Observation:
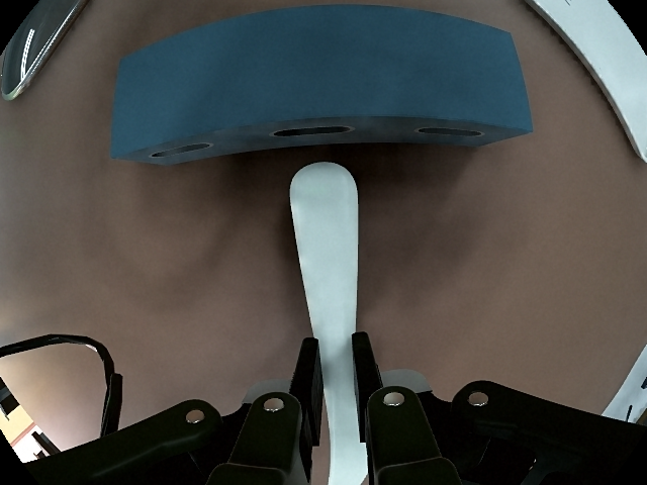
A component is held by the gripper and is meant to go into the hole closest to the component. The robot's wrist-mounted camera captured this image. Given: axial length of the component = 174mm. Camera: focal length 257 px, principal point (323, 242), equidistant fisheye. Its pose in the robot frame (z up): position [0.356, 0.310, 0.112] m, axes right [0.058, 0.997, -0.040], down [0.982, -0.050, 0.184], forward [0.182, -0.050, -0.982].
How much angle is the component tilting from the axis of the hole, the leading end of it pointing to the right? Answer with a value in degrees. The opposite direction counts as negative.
-1
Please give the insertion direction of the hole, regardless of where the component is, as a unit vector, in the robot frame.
[-1.00, 0.00, 0.00]
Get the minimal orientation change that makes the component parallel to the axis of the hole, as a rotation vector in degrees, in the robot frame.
[0, 10, -2]
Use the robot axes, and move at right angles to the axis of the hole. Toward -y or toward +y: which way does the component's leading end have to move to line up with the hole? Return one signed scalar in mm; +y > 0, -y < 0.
-2.0
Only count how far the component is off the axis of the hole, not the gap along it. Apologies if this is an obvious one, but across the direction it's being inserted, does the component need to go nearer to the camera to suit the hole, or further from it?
nearer
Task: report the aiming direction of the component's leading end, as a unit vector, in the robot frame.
[-0.98, -0.03, -0.18]
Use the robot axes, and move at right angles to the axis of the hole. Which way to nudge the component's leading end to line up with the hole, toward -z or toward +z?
+z
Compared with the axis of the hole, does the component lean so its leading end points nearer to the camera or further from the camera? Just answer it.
further
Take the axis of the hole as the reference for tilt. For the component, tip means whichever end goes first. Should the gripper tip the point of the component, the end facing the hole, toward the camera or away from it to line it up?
Toward the camera
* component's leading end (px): (320, 162)
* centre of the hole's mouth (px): (311, 131)
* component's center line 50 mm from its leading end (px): (331, 300)
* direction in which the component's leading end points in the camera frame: [-0.08, -1.00, 0.00]
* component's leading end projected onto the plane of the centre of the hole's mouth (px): (319, 136)
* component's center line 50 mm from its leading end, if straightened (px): (328, 293)
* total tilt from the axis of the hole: 10 degrees
